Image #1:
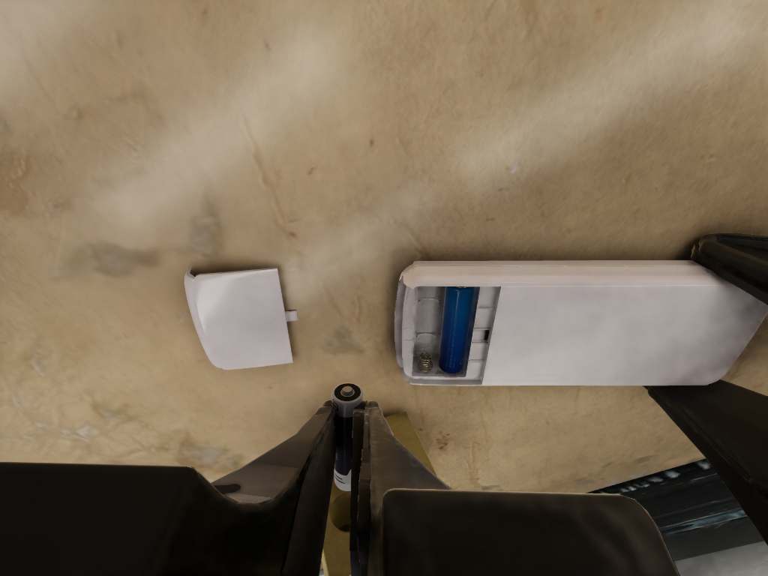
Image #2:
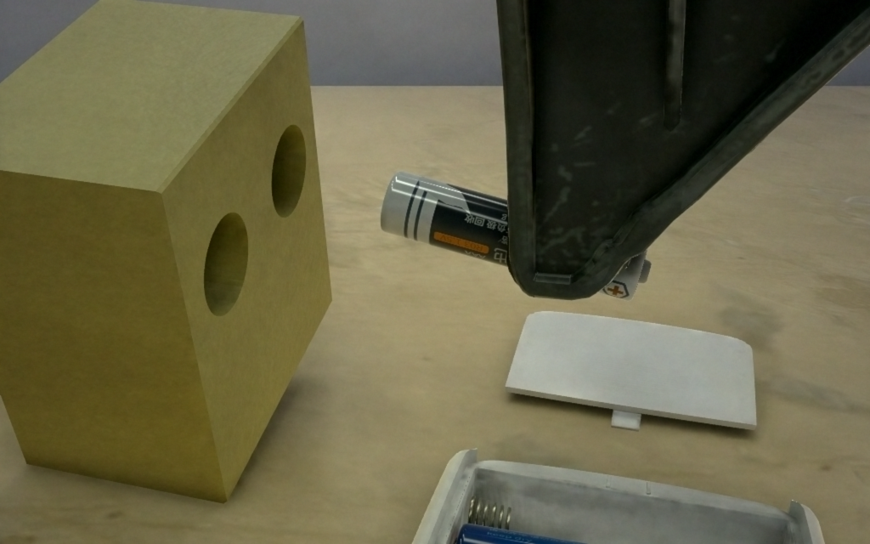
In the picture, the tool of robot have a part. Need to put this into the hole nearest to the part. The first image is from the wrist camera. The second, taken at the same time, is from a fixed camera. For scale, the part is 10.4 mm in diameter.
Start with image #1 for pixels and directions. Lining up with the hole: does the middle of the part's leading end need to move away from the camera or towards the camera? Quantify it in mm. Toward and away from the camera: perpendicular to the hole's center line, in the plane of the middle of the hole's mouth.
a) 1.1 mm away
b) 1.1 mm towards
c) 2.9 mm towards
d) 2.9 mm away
c
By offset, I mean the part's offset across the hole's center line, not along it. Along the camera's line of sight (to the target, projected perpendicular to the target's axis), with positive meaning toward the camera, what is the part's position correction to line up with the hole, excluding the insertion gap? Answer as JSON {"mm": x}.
{"mm": 2.9}
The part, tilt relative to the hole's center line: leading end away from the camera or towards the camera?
towards
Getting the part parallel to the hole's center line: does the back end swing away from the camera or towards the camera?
towards
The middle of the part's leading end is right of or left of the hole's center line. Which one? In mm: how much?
0.1 mm left
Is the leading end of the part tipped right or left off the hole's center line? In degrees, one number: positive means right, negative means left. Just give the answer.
-1
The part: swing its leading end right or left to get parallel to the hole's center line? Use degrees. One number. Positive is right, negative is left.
1
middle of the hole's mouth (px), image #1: (349, 511)
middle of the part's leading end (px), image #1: (348, 479)
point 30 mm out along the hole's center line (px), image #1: (348, 467)
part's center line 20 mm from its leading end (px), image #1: (347, 441)
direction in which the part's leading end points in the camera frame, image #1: [-0.03, 0.89, 0.45]
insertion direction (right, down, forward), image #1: [-0.03, 0.82, 0.57]
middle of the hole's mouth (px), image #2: (289, 171)
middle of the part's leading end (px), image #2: (389, 200)
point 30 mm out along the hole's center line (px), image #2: (464, 194)
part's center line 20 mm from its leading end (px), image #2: (505, 233)
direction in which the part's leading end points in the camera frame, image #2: [-0.95, -0.27, 0.16]
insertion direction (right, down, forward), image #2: [-0.97, -0.14, 0.21]
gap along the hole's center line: 17.4 mm
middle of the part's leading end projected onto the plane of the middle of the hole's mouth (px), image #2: (290, 187)
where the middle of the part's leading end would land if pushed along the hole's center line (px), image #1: (349, 504)
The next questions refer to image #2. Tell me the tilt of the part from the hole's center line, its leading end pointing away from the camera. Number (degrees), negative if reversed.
-2
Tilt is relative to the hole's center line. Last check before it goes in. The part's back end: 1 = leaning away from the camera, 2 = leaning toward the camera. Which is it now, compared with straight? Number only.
1
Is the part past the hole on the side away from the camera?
Yes
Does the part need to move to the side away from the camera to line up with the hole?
No
